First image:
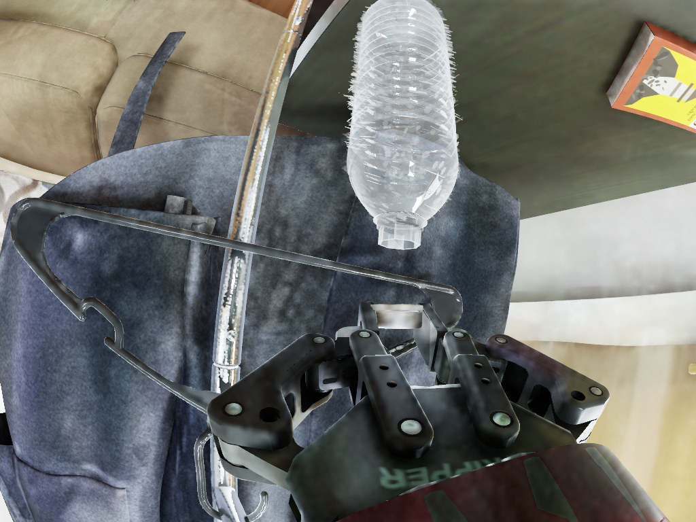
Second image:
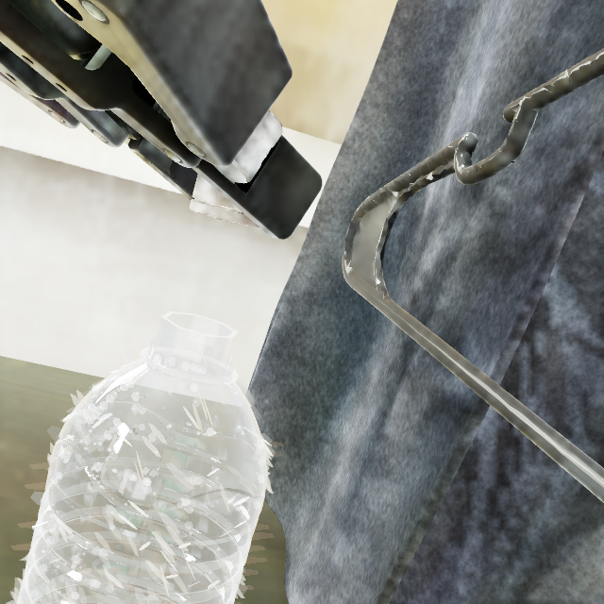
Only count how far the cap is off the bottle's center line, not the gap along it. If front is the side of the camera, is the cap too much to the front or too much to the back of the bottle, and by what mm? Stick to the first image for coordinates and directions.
Too much to the back, 4.4 mm.
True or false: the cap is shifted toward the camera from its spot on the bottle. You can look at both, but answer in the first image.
False
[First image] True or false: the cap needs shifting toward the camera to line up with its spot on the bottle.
True
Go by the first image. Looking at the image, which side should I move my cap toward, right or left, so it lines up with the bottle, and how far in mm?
Left, 0.7 mm
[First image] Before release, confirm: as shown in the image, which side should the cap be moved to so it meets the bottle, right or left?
Left
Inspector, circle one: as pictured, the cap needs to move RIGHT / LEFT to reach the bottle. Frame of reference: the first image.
Left
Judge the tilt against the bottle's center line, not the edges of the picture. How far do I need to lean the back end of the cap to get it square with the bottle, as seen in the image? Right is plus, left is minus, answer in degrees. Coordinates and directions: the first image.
-4°
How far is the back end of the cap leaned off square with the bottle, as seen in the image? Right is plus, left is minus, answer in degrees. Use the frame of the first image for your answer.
4°
